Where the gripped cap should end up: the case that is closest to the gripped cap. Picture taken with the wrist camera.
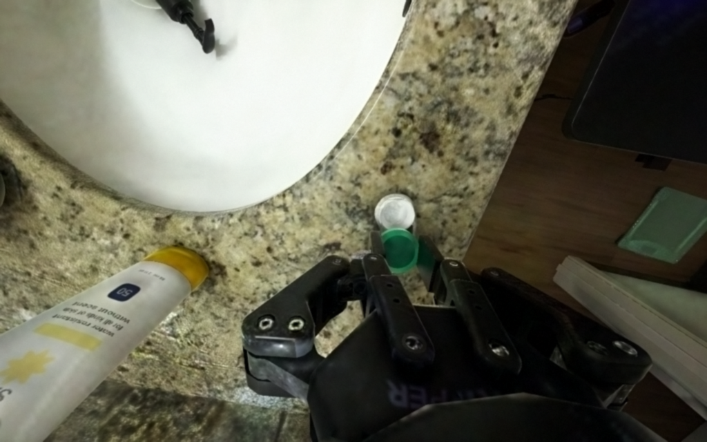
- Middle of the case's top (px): [396, 216]
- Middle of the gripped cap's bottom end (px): [395, 248]
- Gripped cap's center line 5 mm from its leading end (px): [397, 250]
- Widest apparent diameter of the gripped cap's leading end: 43 px
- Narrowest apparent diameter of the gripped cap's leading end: 41 px
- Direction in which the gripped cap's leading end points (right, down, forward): [0.01, -0.15, 0.99]
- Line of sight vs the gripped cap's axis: 18°
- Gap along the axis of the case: 13.5 mm
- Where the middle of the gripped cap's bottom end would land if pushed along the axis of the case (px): [393, 240]
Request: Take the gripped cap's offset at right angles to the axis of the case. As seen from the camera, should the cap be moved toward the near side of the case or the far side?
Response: near
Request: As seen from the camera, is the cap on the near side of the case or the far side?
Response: far
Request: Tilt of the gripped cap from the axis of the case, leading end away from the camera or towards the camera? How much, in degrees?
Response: Away, 12°
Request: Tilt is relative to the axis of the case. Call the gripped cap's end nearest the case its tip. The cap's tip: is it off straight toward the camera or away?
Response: Away, by 12°.
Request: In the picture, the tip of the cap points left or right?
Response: left
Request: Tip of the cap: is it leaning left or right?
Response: Left.
